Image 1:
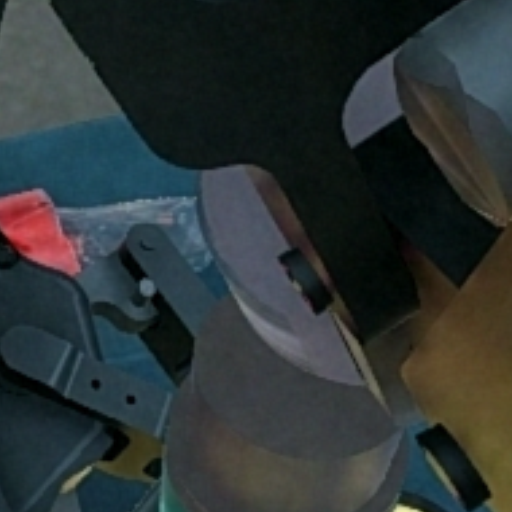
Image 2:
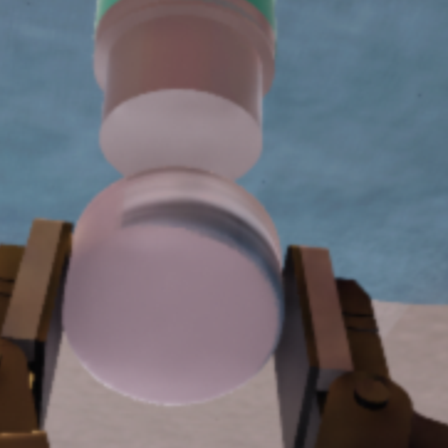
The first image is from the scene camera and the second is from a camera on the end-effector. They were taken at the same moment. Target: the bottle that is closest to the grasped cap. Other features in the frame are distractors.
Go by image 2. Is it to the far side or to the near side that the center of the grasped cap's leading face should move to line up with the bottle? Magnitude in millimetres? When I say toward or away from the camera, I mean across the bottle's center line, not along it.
Near side, 8 mm
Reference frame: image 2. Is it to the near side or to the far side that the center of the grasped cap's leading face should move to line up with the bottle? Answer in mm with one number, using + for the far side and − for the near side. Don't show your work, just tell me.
-8
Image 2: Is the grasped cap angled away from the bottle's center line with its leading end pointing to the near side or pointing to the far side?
Far side
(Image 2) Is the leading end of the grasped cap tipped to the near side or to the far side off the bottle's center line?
Far side
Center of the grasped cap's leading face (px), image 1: x=381, y=242
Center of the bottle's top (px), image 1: x=305, y=359
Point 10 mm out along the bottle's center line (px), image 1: x=316, y=317
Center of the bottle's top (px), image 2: x=181, y=144
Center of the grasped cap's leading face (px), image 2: x=175, y=256
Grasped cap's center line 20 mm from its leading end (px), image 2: x=172, y=320
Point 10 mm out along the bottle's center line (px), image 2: x=179, y=185
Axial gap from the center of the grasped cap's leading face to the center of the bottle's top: 21 mm
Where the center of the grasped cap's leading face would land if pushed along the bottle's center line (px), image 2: x=180, y=169
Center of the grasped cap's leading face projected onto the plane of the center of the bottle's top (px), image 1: x=351, y=336
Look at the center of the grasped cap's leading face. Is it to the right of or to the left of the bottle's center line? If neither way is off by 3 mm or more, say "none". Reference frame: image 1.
Right
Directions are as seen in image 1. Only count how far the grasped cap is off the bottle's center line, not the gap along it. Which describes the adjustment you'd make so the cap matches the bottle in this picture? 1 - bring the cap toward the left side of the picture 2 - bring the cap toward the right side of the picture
1
